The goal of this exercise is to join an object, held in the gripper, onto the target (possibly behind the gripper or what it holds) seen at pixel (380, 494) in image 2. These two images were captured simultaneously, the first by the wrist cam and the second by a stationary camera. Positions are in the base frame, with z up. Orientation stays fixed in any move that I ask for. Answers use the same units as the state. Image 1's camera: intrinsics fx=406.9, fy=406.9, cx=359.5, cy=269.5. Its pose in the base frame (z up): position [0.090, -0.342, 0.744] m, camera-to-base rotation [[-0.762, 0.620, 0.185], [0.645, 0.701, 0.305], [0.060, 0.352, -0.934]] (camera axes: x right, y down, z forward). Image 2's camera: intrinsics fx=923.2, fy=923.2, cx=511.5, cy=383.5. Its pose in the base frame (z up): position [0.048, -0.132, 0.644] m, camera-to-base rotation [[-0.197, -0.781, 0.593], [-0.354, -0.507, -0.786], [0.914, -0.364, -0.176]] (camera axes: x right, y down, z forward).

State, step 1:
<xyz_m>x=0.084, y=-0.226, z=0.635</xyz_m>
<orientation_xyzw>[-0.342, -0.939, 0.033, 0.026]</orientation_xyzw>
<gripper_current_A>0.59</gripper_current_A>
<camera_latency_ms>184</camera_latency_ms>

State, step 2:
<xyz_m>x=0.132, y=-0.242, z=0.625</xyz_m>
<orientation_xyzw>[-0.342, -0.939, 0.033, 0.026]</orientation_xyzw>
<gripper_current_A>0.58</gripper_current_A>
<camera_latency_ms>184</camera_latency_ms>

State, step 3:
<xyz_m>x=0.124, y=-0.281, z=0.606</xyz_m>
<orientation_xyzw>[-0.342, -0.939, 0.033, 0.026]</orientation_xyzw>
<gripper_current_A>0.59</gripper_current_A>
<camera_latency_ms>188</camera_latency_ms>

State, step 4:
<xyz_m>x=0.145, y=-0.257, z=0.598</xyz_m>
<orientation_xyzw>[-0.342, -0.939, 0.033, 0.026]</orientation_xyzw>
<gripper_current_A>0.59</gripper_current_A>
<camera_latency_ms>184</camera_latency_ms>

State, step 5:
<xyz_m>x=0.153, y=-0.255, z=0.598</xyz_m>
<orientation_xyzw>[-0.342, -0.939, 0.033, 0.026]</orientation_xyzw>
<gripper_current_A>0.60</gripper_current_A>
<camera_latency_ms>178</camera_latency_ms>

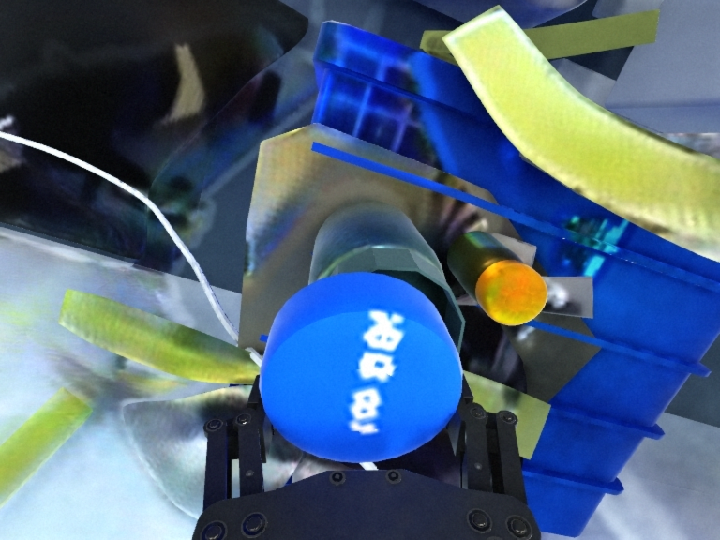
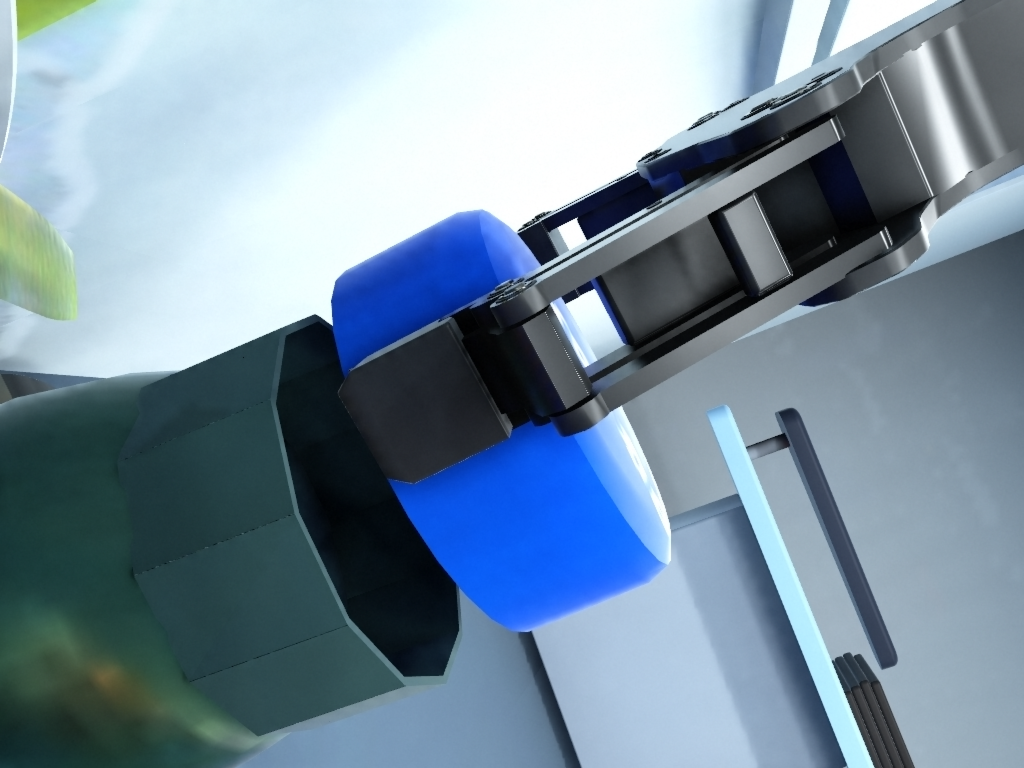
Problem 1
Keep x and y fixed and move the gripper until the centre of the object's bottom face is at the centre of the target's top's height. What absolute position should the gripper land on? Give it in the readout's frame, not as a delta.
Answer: x=0.153, y=-0.255, z=0.588
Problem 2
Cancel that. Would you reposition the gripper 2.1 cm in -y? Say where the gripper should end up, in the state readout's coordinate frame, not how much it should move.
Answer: x=0.153, y=-0.276, z=0.598
